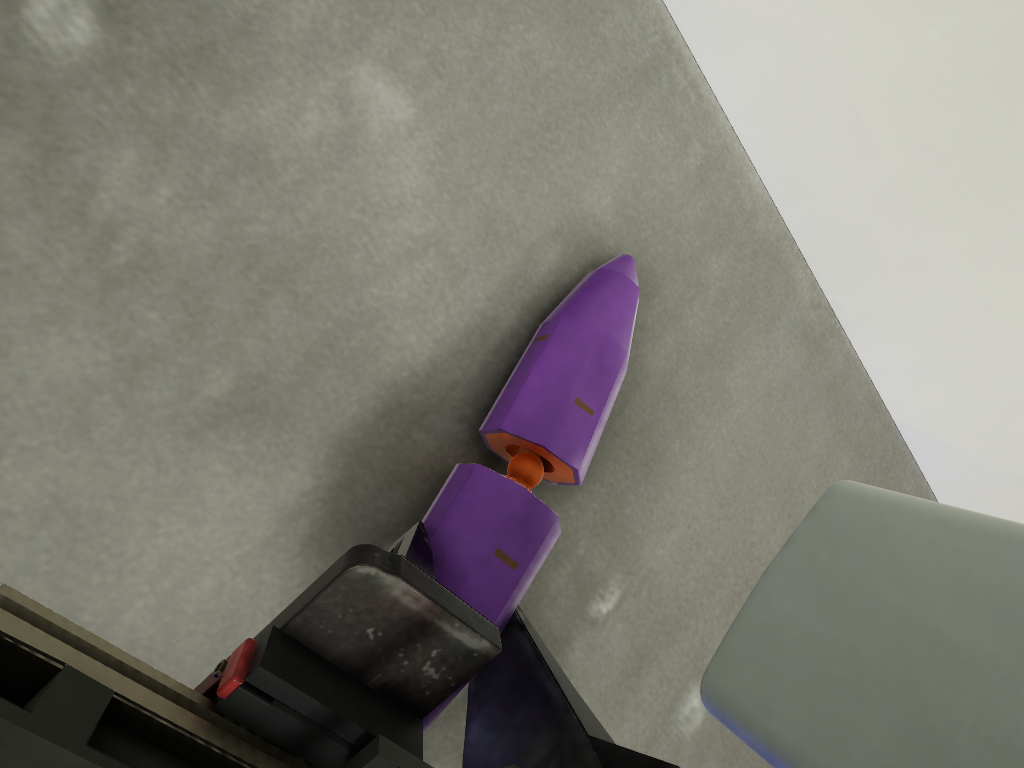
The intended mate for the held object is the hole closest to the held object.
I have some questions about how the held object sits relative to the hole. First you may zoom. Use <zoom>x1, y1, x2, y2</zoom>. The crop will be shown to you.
<zoom>430, 390, 610, 570</zoom>
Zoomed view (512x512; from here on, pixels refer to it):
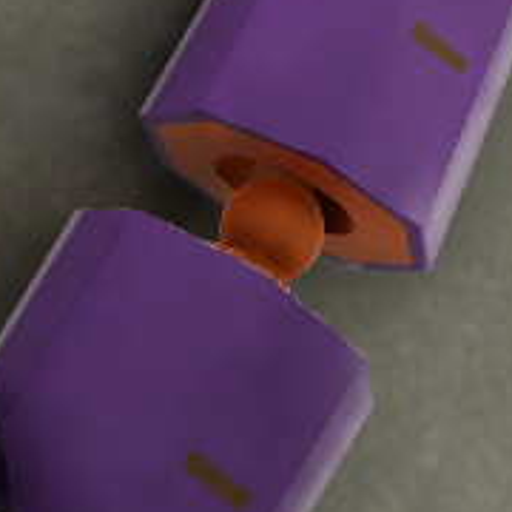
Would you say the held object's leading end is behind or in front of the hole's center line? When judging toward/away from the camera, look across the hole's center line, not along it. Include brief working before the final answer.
Leading end at [297, 187], hole at [284, 194]
Gap along the axis ≈ 0.6 mm
Pushed straight in, it lands at [299, 182]
Its miss has a component of 17.5 px toward the viewer
Scale that way ≈ 2.54 px/mm
Offset = 17.5 / 2.54 = 6.9 mm
So: in front
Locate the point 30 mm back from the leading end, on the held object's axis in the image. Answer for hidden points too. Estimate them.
[149, 431]
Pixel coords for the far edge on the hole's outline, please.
[275, 212]
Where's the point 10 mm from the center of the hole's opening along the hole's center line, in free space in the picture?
[244, 274]
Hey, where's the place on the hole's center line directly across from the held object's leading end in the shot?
[282, 199]
